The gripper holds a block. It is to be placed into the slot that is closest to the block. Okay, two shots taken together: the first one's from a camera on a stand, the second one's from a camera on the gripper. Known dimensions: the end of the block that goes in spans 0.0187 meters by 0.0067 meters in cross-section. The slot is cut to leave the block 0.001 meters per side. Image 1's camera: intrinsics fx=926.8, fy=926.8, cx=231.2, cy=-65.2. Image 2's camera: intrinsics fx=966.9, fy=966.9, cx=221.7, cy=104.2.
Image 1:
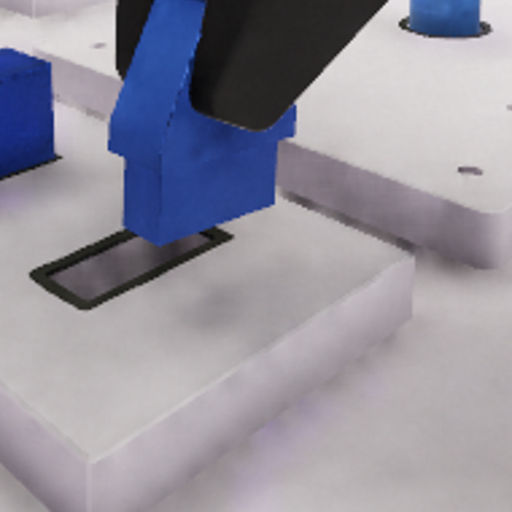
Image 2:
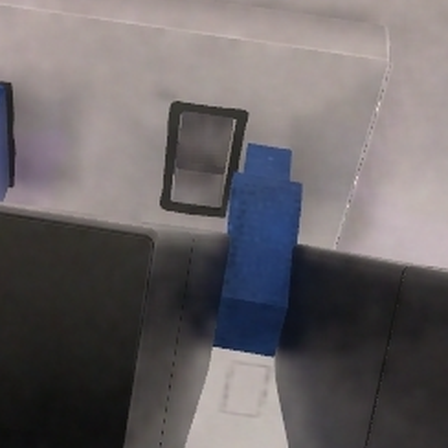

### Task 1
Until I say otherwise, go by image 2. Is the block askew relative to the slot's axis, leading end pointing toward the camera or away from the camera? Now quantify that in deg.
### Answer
away, 5 degrees

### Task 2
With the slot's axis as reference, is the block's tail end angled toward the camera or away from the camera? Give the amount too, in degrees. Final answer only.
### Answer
toward, 5 degrees

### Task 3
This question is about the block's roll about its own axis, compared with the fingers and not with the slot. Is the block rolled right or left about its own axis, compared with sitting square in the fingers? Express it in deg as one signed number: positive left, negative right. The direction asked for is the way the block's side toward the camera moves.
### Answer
0

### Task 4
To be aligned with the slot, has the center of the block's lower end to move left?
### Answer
yes

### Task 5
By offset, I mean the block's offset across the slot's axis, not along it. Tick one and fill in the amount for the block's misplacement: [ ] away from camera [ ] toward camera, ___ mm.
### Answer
Toward camera, 2 mm

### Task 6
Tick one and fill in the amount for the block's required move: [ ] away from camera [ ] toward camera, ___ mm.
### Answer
Away from camera, 2 mm

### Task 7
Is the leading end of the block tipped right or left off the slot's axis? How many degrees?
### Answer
0 degrees

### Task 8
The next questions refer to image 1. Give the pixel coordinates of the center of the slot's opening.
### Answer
[133, 254]

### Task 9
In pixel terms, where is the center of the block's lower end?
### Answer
[200, 215]

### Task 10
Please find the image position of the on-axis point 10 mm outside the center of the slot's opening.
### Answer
[132, 178]

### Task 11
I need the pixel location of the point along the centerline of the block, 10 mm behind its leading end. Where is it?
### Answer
[205, 132]

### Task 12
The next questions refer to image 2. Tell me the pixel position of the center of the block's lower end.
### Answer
[259, 194]

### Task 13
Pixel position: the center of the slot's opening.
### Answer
[201, 163]

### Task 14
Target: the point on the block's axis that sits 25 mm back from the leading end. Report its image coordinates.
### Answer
[249, 320]

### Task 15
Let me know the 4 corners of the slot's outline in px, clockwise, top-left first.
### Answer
[180, 110], [237, 118], [221, 211], [169, 204]

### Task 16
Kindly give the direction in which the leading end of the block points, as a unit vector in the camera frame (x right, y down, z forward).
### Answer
[0.08, -0.58, 0.81]

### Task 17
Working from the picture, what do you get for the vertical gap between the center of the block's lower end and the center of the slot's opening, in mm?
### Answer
8 mm

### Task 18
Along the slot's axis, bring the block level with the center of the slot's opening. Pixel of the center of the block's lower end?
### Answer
[262, 159]

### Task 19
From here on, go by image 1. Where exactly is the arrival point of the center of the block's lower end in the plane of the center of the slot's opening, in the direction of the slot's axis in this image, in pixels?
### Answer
[201, 275]

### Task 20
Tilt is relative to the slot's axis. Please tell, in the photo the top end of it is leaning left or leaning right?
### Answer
right
